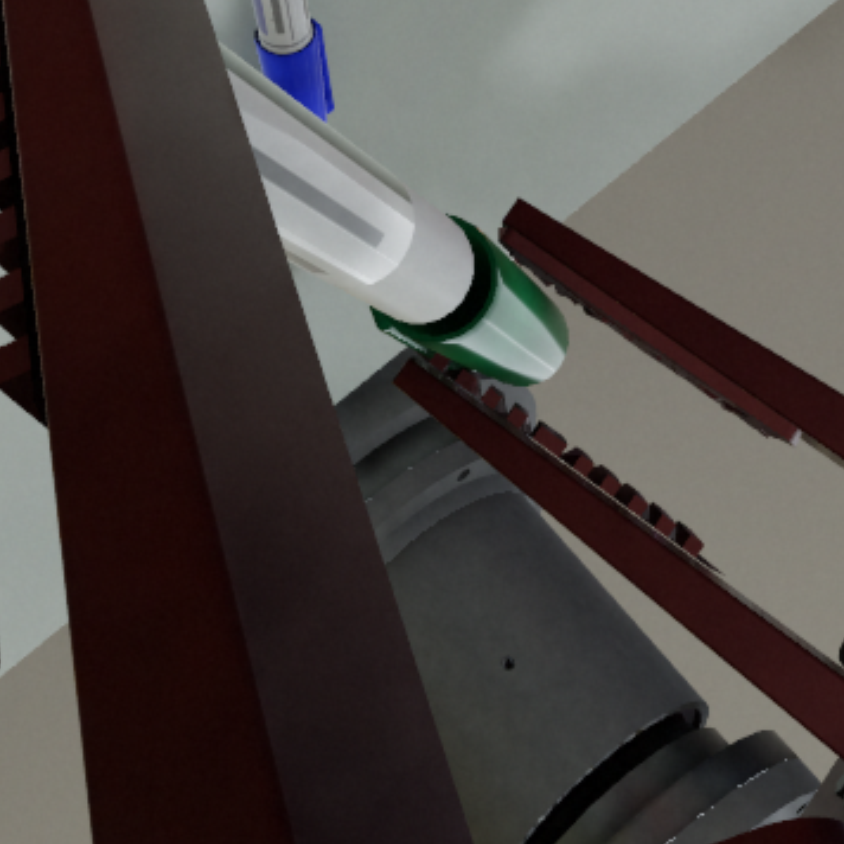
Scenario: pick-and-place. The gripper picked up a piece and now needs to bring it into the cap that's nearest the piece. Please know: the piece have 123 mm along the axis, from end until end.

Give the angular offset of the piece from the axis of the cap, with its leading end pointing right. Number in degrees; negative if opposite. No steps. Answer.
0
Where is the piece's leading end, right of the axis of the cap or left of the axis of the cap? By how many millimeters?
right, 1.5 mm
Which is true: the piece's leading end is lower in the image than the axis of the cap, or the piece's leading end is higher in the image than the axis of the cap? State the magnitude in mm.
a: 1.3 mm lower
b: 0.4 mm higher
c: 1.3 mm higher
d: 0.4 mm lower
a
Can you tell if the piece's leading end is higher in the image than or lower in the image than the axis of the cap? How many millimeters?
lower, 1.3 mm
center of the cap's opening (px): (434, 276)
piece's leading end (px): (420, 267)
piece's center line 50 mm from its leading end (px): (261, 164)
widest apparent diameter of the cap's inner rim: 117 px
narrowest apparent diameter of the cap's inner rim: 112 px
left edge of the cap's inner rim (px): (378, 282)
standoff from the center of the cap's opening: 11.2 mm
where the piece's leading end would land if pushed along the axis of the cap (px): (447, 286)
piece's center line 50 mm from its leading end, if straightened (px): (264, 158)
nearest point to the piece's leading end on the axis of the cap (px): (406, 257)
